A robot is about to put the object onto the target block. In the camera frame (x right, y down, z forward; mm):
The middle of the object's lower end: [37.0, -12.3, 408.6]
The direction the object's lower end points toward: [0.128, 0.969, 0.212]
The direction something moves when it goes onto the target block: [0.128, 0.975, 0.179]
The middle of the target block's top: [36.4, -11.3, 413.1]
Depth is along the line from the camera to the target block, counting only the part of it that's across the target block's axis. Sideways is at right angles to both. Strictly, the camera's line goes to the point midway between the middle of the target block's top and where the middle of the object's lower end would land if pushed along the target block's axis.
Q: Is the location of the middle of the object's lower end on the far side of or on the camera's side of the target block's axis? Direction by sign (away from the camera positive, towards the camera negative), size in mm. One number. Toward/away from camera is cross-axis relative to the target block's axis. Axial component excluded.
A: -4

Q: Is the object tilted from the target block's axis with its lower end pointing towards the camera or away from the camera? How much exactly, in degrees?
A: Away, 2°

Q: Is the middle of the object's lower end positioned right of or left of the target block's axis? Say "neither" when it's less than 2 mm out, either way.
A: neither
